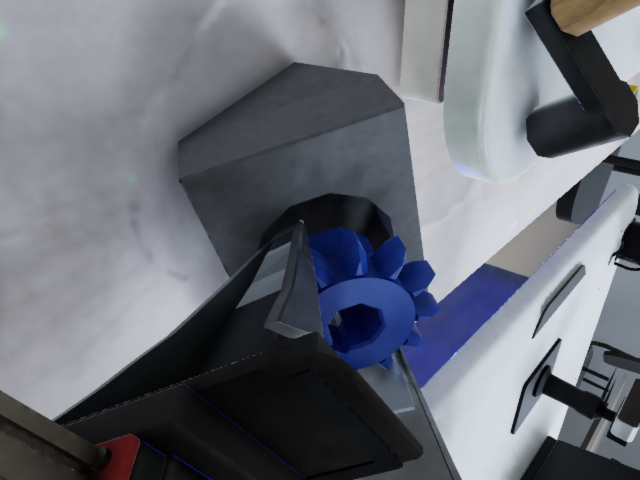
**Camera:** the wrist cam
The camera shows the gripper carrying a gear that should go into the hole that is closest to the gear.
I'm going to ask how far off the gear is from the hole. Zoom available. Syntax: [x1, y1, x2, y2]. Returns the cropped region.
[170, 100, 430, 360]
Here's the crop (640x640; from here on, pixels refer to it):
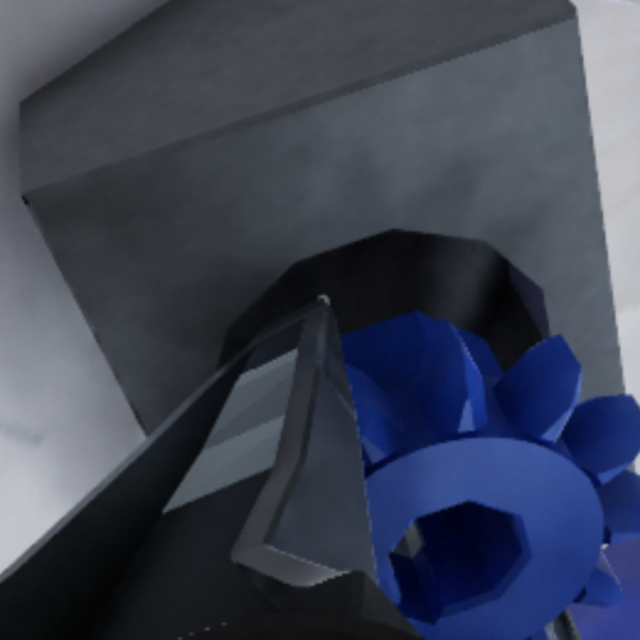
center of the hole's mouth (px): [386, 380]
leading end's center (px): [398, 401]
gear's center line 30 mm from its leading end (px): [458, 560]
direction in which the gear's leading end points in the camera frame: [-0.20, -0.54, 0.82]
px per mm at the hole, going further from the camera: 5.7
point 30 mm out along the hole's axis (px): [451, 549]
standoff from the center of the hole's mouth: 2.0 mm
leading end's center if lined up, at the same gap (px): [390, 390]
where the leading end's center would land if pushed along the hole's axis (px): [394, 392]

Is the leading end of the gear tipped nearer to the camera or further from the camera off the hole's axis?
further

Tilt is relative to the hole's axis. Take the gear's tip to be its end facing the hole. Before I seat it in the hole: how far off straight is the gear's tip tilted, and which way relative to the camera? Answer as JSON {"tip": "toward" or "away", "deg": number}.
{"tip": "away", "deg": 5}

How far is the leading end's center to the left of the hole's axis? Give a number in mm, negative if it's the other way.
-0.5

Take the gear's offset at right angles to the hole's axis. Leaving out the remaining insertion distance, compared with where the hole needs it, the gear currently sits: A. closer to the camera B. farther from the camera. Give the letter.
B

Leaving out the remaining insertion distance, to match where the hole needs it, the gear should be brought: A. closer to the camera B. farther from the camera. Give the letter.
A

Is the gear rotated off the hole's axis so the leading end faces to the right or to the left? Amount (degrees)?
0 degrees

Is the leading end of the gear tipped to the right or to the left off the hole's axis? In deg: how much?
0 degrees
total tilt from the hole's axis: 5 degrees
